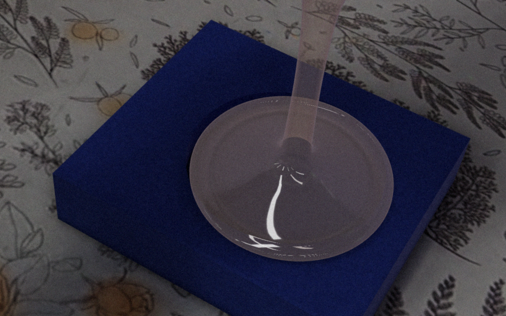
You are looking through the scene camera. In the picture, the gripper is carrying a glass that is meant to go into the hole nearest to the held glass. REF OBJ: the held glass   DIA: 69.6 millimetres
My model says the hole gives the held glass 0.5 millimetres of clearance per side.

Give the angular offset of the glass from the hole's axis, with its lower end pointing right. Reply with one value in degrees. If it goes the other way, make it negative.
0
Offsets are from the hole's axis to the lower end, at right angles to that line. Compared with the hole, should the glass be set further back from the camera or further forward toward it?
Further back
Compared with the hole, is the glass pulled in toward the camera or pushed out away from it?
Pulled in
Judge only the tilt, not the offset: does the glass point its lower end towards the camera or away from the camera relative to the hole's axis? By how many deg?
4° away
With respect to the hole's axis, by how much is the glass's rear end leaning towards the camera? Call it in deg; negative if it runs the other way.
4
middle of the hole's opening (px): (286, 162)
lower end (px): (291, 176)
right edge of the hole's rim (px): (385, 179)
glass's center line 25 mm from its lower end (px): (299, 128)
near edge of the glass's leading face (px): (276, 261)
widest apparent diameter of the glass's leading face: 204 px
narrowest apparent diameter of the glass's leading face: 161 px
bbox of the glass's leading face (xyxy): [189, 100, 392, 263]
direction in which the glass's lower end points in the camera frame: [-0.07, 0.62, 0.78]
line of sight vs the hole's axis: 42°
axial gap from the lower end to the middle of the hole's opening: 3.5 mm
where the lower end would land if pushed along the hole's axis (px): (290, 182)
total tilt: 4°
